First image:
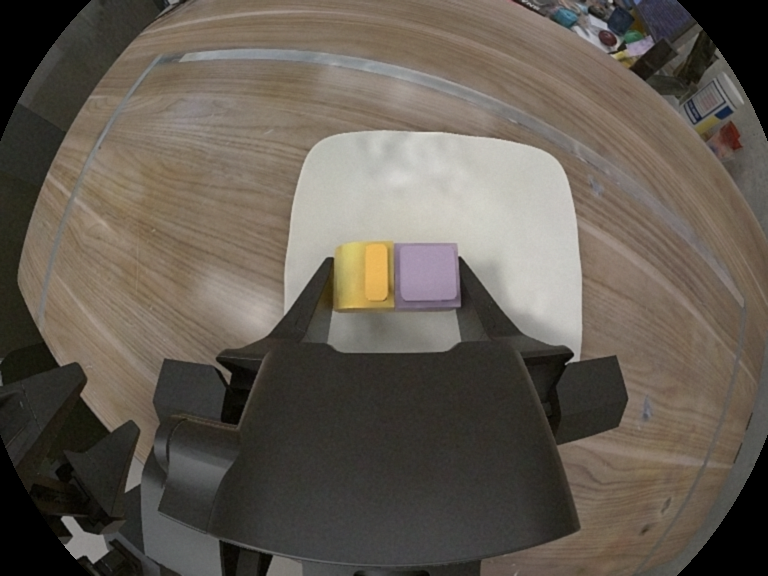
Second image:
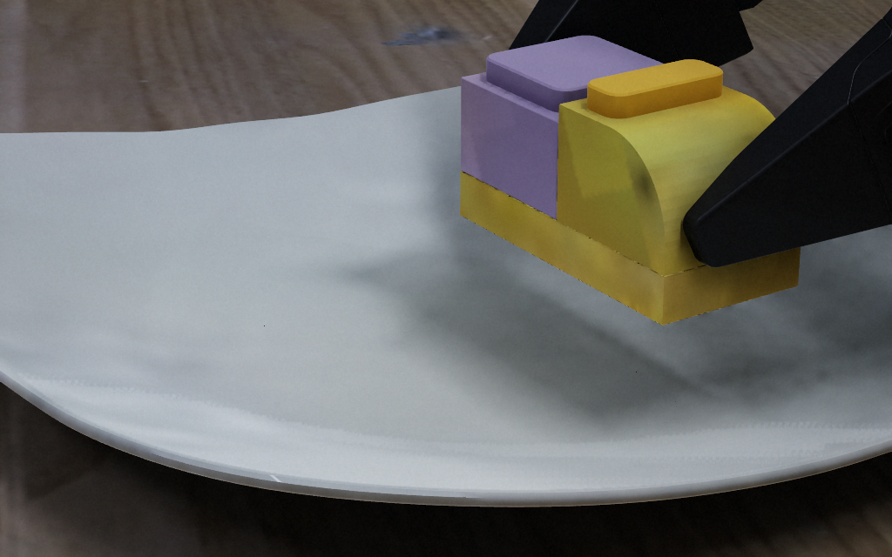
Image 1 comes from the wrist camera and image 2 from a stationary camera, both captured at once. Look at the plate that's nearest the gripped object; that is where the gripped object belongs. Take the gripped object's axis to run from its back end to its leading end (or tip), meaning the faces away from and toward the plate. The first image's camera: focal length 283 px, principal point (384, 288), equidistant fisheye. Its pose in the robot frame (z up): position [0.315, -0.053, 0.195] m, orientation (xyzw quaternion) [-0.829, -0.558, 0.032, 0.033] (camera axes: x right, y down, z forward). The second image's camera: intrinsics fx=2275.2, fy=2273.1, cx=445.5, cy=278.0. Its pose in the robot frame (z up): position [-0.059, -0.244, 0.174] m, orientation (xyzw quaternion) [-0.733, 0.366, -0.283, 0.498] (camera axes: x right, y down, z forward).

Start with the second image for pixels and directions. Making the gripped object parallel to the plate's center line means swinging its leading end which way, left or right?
Left
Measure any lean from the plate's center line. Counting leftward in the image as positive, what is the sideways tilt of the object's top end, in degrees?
3°
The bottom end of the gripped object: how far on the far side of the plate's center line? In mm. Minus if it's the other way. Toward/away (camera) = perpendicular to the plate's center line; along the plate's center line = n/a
-22.2
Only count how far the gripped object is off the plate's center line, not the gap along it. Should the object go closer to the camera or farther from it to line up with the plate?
Farther
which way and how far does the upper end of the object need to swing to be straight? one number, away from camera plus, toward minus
+3°
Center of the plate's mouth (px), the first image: (447, 272)
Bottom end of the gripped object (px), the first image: (393, 285)
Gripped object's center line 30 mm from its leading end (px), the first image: (394, 274)
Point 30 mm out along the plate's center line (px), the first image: (458, 264)
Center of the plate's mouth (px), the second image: (477, 267)
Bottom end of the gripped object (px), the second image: (622, 249)
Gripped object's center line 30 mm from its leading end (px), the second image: (627, 100)
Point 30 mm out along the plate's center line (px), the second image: (485, 125)
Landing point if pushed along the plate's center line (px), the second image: (617, 316)
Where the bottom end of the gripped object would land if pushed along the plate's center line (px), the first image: (393, 287)
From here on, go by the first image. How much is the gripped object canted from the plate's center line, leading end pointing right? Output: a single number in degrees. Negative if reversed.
+1
